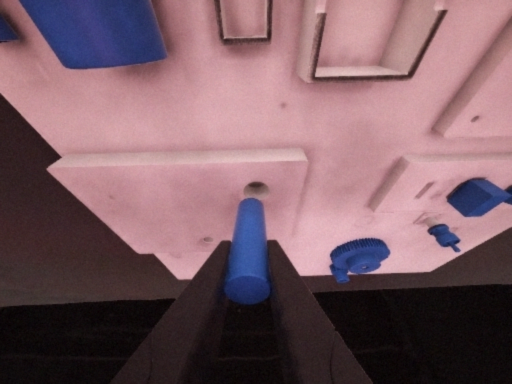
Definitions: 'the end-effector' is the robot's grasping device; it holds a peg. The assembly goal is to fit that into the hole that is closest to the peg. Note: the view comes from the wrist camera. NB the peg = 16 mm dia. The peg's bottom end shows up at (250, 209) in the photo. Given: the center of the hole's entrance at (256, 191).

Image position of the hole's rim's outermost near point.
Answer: (256, 181)
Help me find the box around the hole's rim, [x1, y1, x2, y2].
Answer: [243, 181, 269, 200]
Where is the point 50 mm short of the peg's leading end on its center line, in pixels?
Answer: (247, 290)
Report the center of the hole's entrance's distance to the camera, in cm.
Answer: 11.1 cm
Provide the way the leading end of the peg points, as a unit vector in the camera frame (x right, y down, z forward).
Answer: [-0.01, -0.45, 0.89]
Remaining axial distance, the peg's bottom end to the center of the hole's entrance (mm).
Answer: 15.1 mm
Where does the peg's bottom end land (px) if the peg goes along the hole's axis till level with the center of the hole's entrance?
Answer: (250, 191)
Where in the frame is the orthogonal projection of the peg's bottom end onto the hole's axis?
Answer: (257, 209)
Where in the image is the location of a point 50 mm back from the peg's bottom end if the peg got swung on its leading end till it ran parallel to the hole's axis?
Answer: (251, 309)
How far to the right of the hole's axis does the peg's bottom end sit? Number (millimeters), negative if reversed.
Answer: -3.6
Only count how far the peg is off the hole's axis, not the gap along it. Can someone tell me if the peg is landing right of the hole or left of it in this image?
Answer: It's landing left of it.
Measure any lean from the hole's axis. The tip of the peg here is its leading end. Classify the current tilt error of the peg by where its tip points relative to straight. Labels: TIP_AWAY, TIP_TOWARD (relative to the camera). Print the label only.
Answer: TIP_AWAY
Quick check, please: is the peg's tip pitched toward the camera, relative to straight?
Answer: No
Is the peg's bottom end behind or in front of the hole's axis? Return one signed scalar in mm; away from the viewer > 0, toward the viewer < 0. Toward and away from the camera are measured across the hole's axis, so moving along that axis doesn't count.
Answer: -0.2
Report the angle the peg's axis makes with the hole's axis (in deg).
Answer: 17.4°
